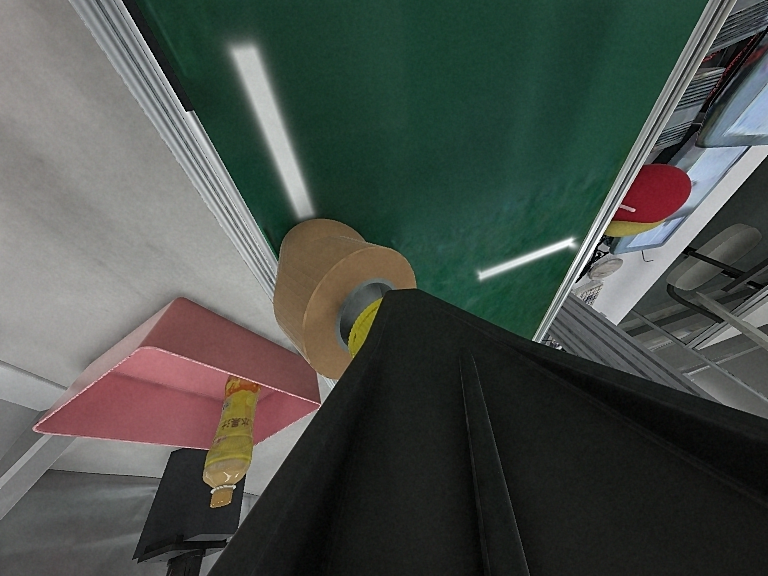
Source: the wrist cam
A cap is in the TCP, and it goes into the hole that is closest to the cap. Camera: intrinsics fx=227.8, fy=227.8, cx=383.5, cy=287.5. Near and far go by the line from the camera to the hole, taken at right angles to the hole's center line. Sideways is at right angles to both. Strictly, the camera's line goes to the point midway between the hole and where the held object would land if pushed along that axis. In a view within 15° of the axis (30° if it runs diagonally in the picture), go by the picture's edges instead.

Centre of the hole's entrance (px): (371, 317)
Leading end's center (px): (384, 331)
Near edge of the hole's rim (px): (347, 302)
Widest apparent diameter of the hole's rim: 73 px
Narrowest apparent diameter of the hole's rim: 49 px
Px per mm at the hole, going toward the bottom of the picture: 2.1
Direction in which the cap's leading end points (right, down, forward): [-0.56, -0.37, 0.74]
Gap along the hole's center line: 17.6 mm
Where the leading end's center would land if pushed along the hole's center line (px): (358, 314)
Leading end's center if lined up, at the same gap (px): (397, 333)
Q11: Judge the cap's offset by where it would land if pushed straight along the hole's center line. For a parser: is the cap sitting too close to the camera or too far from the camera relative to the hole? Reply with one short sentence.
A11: It is too close to the camera.
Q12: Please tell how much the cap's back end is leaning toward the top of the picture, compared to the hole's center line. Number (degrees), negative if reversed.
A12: -7
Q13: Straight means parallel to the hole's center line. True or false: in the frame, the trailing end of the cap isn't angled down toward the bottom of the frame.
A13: False
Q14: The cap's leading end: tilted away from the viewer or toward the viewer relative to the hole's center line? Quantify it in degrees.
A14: Away, 3 deg
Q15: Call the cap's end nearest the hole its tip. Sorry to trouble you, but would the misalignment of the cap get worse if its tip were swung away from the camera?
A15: Yes
